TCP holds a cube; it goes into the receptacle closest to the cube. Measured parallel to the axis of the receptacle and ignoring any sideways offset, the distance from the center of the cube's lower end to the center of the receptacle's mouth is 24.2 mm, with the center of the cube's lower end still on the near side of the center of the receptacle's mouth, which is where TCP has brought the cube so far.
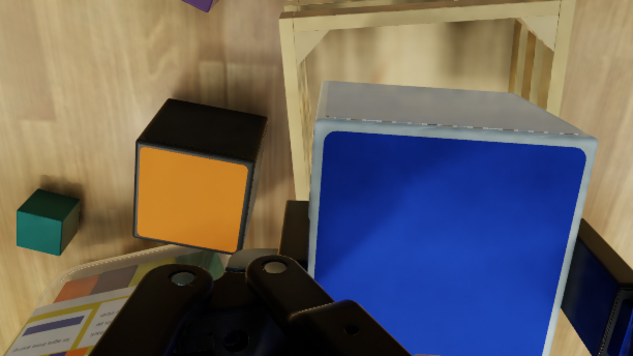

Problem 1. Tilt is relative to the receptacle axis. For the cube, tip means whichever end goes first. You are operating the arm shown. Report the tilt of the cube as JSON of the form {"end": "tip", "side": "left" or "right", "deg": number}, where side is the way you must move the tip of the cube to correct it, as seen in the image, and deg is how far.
{"end": "tip", "side": "right", "deg": 3}
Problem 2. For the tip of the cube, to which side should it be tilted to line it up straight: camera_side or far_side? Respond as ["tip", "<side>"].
["tip", "camera_side"]
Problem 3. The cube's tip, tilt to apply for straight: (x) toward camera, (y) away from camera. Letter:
x
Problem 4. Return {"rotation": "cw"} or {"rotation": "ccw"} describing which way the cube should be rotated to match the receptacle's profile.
{"rotation": "ccw"}
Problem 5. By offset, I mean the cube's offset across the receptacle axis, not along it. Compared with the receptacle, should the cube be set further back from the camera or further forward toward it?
Further back
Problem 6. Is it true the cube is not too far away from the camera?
Yes
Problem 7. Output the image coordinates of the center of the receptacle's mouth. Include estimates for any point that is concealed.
(419, 193)
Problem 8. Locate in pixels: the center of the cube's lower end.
(407, 177)
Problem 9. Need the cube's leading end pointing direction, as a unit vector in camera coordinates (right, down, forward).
[0.06, -0.32, 0.95]
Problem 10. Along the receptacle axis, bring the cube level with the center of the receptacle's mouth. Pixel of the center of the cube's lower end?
(401, 150)
